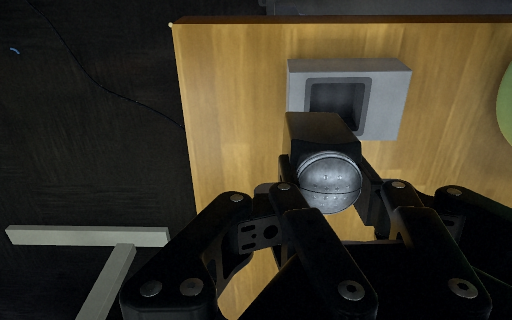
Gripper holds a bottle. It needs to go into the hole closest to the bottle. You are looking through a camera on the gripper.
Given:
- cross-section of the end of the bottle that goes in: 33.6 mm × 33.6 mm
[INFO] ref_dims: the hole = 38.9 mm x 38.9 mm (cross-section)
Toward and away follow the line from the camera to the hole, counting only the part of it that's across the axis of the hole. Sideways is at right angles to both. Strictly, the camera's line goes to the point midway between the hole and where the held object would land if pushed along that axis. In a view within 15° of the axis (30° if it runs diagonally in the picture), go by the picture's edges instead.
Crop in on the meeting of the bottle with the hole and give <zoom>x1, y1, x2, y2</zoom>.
<zoom>220, 40, 450, 270</zoom>
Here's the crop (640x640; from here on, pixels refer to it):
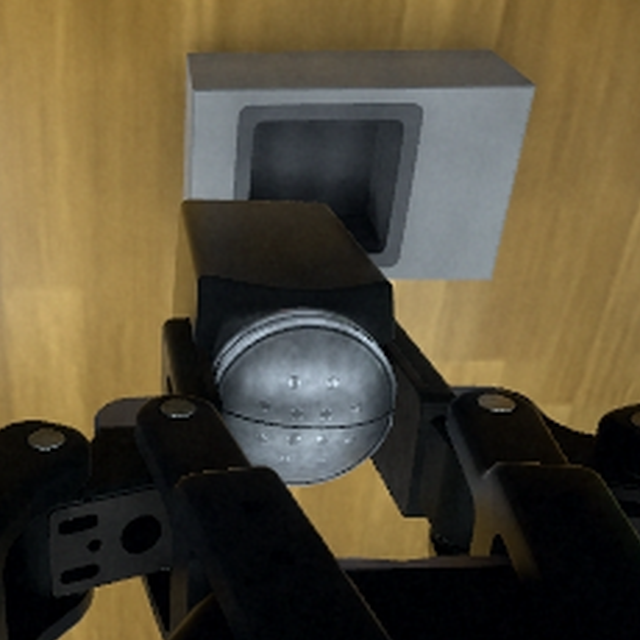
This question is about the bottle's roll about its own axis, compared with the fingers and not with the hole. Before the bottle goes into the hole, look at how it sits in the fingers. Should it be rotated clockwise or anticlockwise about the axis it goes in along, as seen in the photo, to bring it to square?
It should be rotated anticlockwise.
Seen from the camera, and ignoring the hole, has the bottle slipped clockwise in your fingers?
Yes
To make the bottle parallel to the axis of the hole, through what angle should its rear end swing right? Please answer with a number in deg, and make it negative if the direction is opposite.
-4
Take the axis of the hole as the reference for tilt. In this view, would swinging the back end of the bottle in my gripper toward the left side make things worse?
No
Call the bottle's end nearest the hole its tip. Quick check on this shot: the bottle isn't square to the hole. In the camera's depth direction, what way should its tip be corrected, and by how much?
Toward the camera, 6°
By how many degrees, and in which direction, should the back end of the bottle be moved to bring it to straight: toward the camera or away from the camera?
6°, away from the camera
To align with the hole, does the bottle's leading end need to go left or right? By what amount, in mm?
right, 22.8 mm
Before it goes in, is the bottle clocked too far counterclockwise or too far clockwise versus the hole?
clockwise
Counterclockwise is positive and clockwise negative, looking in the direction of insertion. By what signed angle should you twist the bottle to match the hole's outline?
+3°
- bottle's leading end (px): [247, 270]
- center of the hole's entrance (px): [322, 190]
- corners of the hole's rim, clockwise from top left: [253, 120], [406, 118], [385, 255], [244, 255]
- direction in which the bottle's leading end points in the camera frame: [0.01, -0.41, 0.91]
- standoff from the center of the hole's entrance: 45.4 mm
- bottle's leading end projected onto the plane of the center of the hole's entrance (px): [231, 192]
